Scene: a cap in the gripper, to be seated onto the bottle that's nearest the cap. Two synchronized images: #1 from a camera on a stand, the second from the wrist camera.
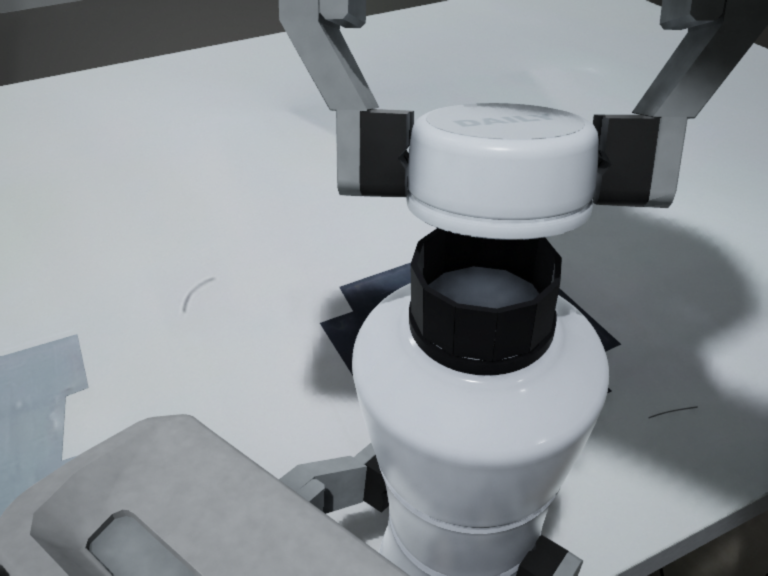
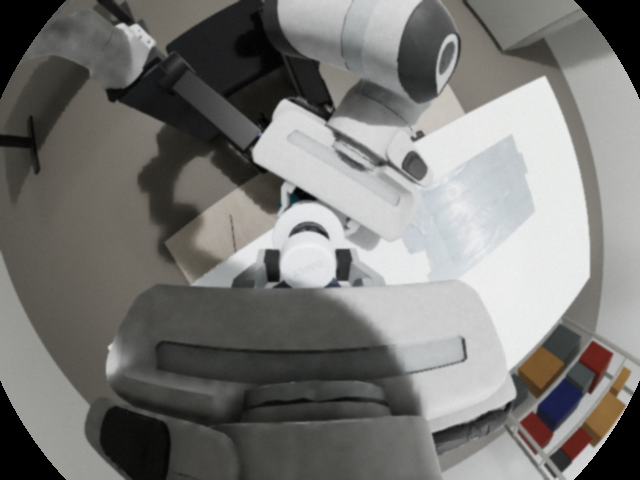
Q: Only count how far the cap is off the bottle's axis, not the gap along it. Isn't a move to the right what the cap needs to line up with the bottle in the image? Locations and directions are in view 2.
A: Yes
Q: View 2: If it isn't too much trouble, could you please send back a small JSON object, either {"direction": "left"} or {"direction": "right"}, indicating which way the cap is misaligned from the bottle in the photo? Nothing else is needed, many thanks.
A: {"direction": "left"}
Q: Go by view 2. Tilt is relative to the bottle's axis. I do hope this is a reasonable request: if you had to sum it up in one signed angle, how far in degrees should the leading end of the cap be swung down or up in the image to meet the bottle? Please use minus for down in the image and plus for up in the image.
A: -14°
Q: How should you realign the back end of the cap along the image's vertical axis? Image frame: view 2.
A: Tilt it up
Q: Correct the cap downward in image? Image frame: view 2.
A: No
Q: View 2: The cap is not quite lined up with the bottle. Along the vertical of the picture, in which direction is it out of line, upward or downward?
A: Downward
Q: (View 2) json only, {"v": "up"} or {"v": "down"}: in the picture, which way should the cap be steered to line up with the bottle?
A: {"v": "up"}
